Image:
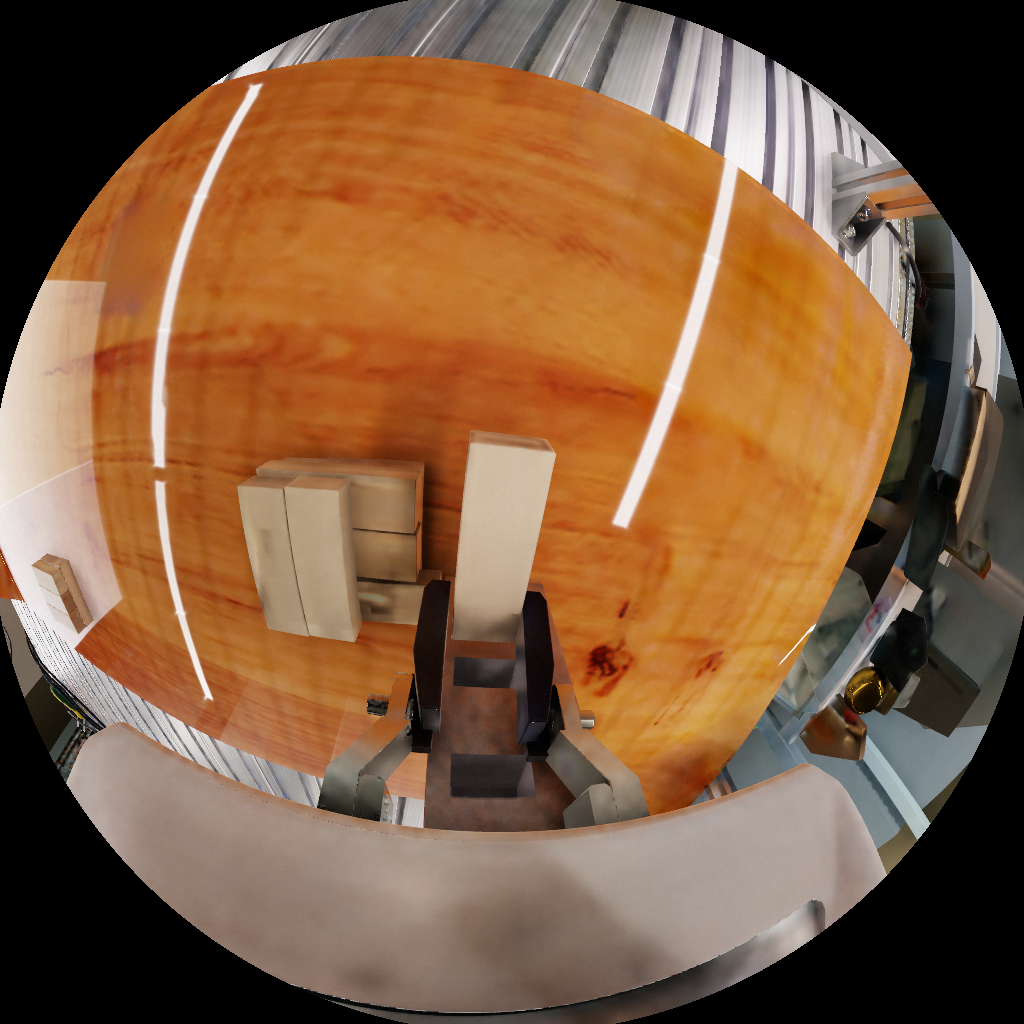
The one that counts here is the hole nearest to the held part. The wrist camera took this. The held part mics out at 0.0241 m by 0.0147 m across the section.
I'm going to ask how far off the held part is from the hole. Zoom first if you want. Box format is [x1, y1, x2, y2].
[340, 360, 750, 770]
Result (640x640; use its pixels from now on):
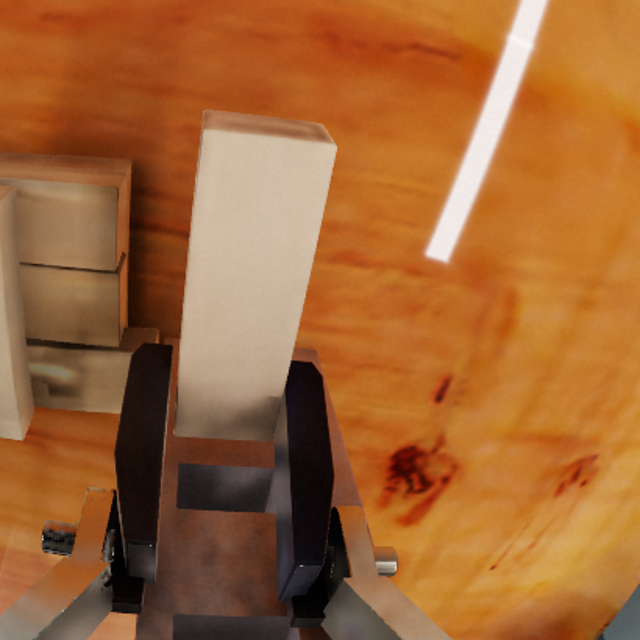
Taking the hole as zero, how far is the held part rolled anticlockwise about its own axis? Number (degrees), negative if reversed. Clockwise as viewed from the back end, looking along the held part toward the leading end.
+1
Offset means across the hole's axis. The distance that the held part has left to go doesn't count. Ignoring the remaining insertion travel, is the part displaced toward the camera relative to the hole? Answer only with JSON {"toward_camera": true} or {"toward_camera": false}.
{"toward_camera": false}
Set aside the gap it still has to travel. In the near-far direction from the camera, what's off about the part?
It's too far from the camera.
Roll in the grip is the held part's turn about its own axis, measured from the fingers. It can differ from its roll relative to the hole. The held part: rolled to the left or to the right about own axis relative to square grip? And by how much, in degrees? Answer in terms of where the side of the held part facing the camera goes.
Right, 1°
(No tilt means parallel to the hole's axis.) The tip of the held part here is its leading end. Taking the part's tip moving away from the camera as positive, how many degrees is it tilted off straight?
5°
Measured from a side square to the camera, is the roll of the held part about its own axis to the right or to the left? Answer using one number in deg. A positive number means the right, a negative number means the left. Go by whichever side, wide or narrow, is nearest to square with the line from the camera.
+7
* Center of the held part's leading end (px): (222, 419)
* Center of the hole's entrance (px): (228, 487)
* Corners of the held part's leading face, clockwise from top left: (175, 396), (267, 402), (272, 442), (173, 437)
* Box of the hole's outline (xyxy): [176, 462, 281, 513]
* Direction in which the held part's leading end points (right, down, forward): [-0.15, 0.88, 0.44]
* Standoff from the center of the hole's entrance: 14 mm
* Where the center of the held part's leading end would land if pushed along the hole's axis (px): (217, 456)
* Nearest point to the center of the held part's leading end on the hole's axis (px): (234, 450)
